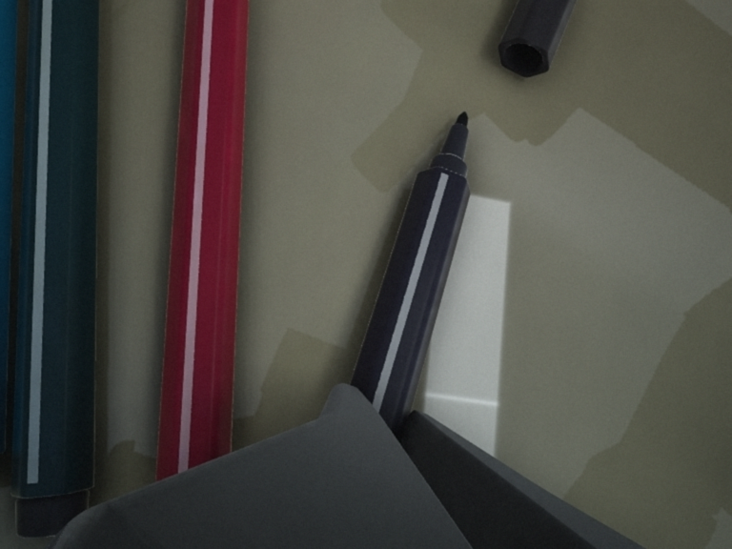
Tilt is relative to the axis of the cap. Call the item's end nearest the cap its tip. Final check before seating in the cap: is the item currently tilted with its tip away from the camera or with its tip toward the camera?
It is tilted with its tip 5° away from the camera.

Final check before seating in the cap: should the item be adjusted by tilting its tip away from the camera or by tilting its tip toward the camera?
It should be adjusted by tilting its tip 5° toward the camera.

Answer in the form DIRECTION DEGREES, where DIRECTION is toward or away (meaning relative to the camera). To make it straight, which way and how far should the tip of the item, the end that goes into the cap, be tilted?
toward 5

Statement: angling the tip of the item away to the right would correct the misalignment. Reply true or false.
true

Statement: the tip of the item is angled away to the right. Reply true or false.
false

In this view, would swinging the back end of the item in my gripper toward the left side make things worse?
No

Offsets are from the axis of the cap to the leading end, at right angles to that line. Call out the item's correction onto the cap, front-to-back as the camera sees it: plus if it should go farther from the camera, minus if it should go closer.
-2.0 mm

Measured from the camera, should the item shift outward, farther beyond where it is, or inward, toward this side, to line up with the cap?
Inward

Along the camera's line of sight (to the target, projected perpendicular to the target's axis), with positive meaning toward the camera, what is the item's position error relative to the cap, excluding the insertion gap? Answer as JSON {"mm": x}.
{"mm": -2.0}

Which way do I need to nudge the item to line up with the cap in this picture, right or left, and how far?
Right, 6.6 mm

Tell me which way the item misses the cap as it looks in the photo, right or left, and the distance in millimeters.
Left, 6.6 millimeters
